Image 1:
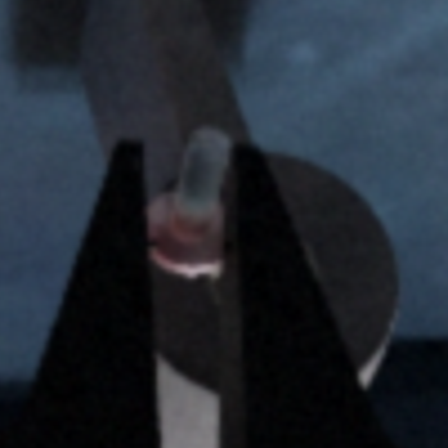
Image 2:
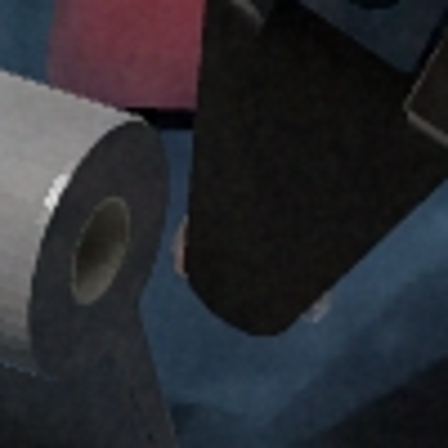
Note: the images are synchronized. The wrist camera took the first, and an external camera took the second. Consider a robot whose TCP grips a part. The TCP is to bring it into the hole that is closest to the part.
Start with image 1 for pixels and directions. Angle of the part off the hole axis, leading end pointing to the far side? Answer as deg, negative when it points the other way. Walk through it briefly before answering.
Leading end at [183, 247]
10 mm back along its center line: [207, 150]
If it were straight, that would be at [199, 183]
The difference has a component of 36.2 px to the far side
At about 15.38 px/mm, that's 36.2 / 15.38 = 2.4 mm
Its tail end leans asin(2.4 / 10) = 14° that way, so its leading end points to the near side
Answer: -14
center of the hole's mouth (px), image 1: [263, 275]
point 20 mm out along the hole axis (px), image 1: [305, 146]
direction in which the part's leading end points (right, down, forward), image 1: [-0.10, 0.62, 0.78]
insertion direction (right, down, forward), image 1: [-0.04, 0.43, 0.90]
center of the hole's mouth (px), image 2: [100, 250]
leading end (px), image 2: [184, 223]
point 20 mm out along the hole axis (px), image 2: [382, 348]
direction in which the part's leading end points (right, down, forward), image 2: [-0.84, -0.50, 0.20]
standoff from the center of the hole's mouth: 3.0 mm
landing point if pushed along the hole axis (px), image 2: [143, 209]
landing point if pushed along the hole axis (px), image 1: [179, 265]
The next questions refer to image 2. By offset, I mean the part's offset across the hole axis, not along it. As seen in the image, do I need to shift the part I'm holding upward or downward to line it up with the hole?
downward
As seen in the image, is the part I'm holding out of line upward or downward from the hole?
upward
